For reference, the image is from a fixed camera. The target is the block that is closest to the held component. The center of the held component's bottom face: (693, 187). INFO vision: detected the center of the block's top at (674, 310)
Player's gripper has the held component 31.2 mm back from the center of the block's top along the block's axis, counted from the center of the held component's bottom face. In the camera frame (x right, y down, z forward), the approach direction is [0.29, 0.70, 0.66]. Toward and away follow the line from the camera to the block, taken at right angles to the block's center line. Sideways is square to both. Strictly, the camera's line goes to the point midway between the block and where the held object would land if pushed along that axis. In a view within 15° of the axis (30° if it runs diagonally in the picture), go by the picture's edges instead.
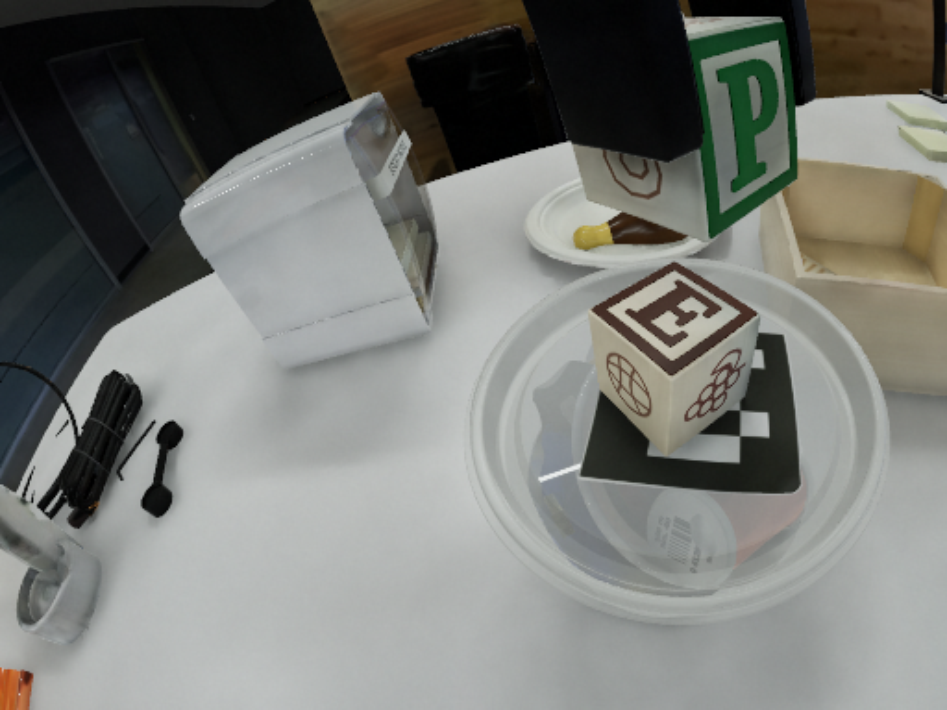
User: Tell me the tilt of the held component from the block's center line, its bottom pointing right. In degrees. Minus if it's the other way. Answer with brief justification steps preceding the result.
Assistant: Bottom at (693, 187)
10 mm back along its center line: (686, 136)
If it were straight, that would be at (690, 136)
The difference has a component of 4.0 px left
At about 5.64 px/mm, that's 4.0 / 5.64 = 0.7 mm
Its rear end leans asin(0.7 / 10) = 4° that way, so its bottom points right
Answer: +4
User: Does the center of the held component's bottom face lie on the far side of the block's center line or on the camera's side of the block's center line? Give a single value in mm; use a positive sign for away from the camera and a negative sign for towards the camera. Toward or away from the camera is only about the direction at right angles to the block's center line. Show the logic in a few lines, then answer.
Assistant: Bottom at (693, 187), block at (674, 310)
Gap along the axis ≈ 31.2 mm
Pushed straight on, it lands at (693, 317)
Its miss has a component of 6.3 px towards the camera
Scale that way ≈ 2.91 px/mm
Offset = 6.3 / 2.91 = 2.2 mm
Answer: -2.2
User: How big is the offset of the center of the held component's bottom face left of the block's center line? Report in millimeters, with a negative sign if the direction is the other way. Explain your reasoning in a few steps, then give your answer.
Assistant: Bottom at (693, 187), block at (674, 310)
Gap along the axis ≈ 31.2 mm
Pushed straight on, it lands at (693, 317)
Its miss has a component of 19.5 px right
Scale that way ≈ 4.32 px/mm
Offset = 19.5 / 4.32 = 4.5 mm
Answer: -4.5
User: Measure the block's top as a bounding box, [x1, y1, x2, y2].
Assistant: [585, 258, 763, 380]
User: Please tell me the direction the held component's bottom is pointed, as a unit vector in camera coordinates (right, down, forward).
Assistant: [0.34, 0.71, 0.61]
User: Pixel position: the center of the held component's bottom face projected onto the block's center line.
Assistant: (669, 183)
